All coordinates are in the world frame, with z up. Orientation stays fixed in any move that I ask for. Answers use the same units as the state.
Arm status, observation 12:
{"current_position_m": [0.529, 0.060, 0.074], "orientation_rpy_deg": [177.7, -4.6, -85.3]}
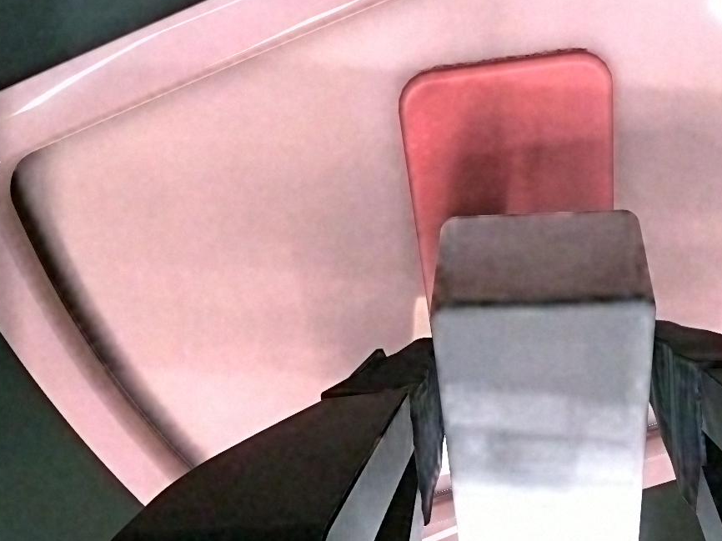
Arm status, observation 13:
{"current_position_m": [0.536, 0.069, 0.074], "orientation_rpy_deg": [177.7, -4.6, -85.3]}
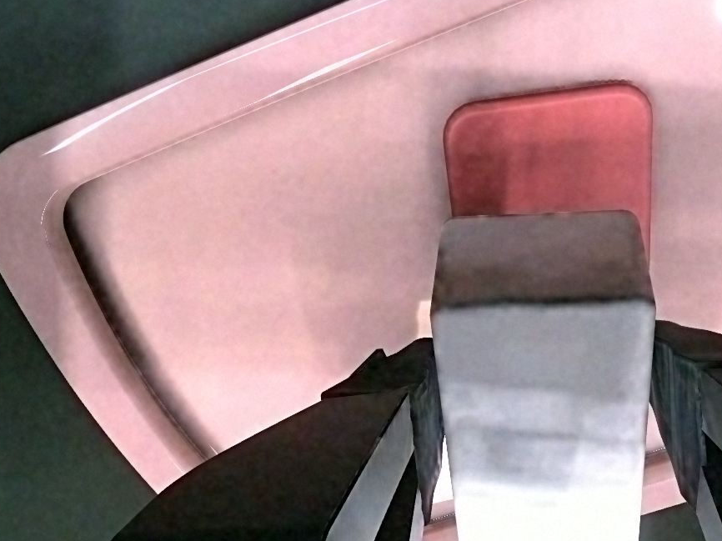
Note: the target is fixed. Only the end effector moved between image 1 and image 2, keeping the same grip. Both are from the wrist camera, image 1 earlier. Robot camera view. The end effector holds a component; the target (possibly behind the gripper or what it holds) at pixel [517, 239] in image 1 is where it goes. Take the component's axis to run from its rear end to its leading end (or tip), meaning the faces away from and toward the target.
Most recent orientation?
[177.7, -4.6, -85.3]
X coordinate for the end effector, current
0.536 m
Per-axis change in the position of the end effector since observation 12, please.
[0.007, 0.009, 0.000]
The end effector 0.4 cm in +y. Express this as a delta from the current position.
[0.000, 0.004, 0.000]
